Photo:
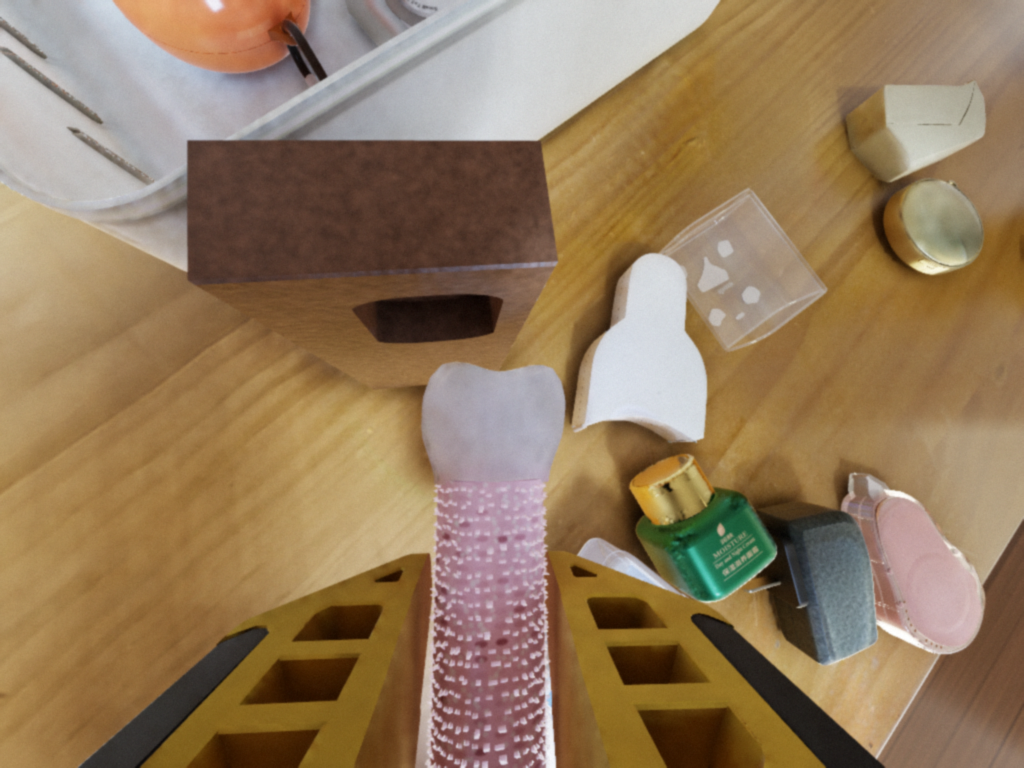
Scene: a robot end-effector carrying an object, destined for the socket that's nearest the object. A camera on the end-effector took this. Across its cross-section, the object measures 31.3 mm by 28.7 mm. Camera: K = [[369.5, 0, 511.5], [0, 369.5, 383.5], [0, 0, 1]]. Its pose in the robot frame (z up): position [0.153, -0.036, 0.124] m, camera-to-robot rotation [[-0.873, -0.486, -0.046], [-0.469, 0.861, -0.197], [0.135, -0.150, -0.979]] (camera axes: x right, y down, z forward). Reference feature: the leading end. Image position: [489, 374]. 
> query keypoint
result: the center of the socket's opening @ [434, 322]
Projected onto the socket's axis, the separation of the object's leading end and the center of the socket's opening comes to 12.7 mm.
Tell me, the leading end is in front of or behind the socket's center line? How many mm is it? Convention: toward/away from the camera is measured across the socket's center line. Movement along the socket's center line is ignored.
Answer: 1.4 mm behind
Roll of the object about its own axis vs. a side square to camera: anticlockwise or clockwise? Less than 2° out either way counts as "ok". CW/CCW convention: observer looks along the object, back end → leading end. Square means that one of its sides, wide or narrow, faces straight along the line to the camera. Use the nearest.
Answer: Clockwise
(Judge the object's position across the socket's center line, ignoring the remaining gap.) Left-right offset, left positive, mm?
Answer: -11.3 mm
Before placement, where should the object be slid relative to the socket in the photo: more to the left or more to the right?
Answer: It should be slid more to the left.
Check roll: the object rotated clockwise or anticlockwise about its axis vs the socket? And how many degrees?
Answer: 3° clockwise
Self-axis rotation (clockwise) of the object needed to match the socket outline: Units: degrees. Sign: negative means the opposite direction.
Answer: -3
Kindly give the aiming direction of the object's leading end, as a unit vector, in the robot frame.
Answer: [0.47, -0.88, 0.02]
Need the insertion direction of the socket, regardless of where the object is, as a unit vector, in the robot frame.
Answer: [0.58, -0.82, 0.00]
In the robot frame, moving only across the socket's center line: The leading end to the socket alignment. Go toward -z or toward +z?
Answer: +z
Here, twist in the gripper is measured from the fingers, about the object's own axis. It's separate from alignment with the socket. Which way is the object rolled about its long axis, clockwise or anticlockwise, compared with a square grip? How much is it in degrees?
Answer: 8° clockwise
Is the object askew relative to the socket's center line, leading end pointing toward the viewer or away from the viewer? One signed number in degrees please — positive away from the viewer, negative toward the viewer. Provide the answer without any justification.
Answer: -1
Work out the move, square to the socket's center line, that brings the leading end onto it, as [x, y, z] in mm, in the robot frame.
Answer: [9.2, 6.5, 1.1]
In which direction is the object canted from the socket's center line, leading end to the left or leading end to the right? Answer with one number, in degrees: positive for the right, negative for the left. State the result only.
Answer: 7
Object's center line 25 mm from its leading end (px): [488, 485]
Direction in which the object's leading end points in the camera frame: [0.00, -0.99, 0.13]
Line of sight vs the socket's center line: 72°
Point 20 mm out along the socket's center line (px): [442, 410]
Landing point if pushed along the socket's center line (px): [483, 320]
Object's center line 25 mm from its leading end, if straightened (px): [501, 485]
